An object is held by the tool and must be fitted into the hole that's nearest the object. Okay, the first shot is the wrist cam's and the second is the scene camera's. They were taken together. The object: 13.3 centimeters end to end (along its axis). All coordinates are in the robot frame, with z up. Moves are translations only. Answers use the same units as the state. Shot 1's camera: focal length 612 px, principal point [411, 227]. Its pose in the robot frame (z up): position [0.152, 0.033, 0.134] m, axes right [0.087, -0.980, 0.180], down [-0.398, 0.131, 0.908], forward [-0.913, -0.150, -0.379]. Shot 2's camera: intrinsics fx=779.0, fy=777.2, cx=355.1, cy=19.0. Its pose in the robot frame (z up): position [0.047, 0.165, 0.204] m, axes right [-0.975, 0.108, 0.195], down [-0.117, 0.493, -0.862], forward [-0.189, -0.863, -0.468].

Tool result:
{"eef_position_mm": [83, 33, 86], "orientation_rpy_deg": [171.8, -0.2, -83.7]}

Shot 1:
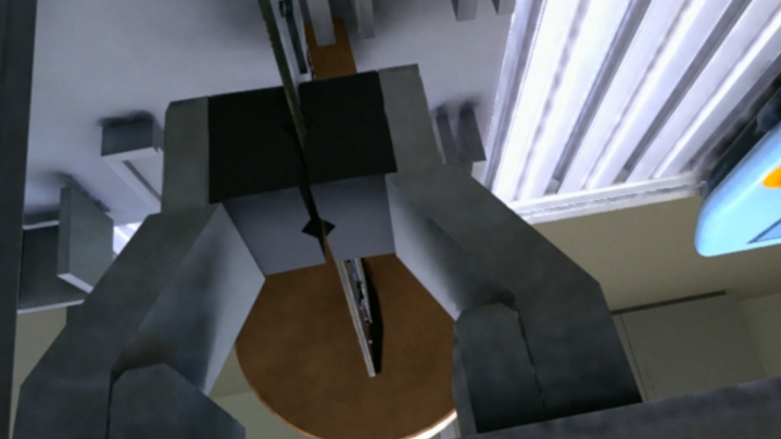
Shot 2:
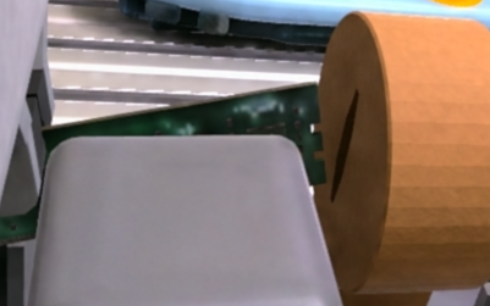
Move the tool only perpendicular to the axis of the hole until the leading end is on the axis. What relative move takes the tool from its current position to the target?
[0, 0, -4]
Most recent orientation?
[171.8, -0.2, -83.7]
